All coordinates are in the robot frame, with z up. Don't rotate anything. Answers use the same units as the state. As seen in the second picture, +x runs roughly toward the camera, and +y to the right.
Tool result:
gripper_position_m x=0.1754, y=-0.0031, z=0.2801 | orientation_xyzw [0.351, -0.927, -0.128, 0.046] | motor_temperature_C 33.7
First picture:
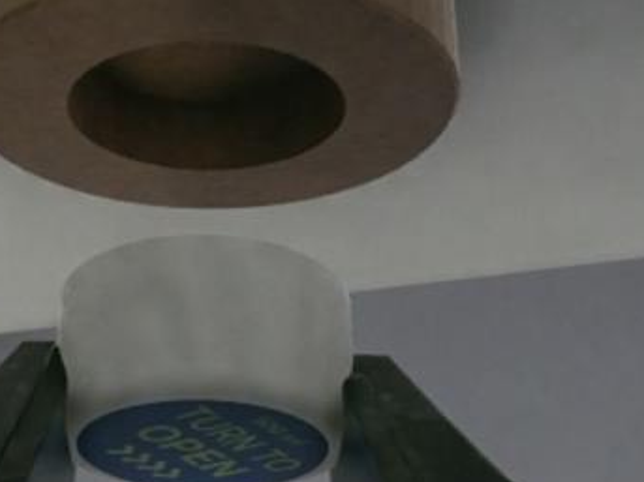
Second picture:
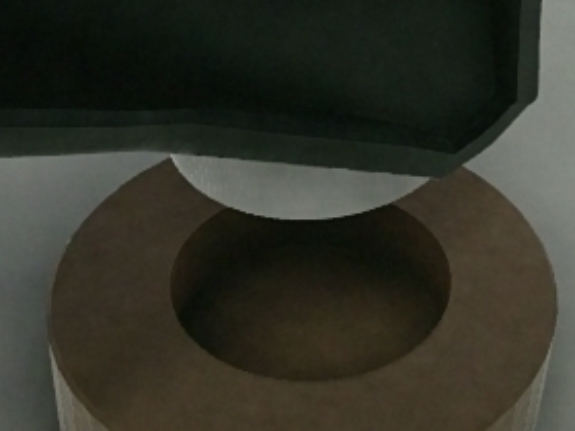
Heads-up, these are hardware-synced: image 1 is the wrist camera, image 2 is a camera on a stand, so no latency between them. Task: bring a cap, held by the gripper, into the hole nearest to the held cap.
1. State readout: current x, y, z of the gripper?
x=0.1754, y=-0.0031, z=0.2801
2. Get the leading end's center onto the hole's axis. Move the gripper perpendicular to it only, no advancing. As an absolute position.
x=0.1754, y=-0.0029, z=0.2801
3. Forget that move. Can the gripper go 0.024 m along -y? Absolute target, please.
x=0.1754, y=-0.0271, z=0.2801
